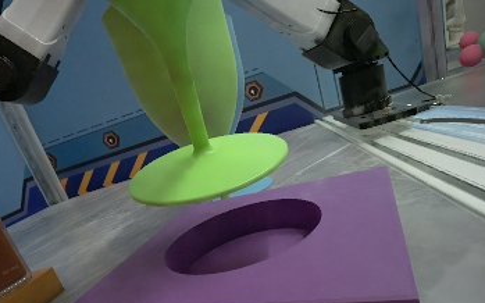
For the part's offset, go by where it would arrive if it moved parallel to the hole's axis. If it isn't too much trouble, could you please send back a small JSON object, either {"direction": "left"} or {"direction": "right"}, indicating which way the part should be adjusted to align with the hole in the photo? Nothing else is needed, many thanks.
{"direction": "right"}
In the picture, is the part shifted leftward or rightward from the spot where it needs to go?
It's shifted leftward.
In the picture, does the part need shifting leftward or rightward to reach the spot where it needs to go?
It needs shifting rightward.
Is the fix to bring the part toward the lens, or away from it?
Toward the lens, 8 mm.
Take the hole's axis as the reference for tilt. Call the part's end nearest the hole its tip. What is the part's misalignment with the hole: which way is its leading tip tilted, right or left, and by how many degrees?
Left, 2.5 degrees
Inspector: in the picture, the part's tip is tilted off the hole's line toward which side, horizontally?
Left
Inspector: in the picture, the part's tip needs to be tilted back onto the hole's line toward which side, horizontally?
Right
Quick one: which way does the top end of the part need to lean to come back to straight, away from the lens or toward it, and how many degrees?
Away from the lens, 11.0°
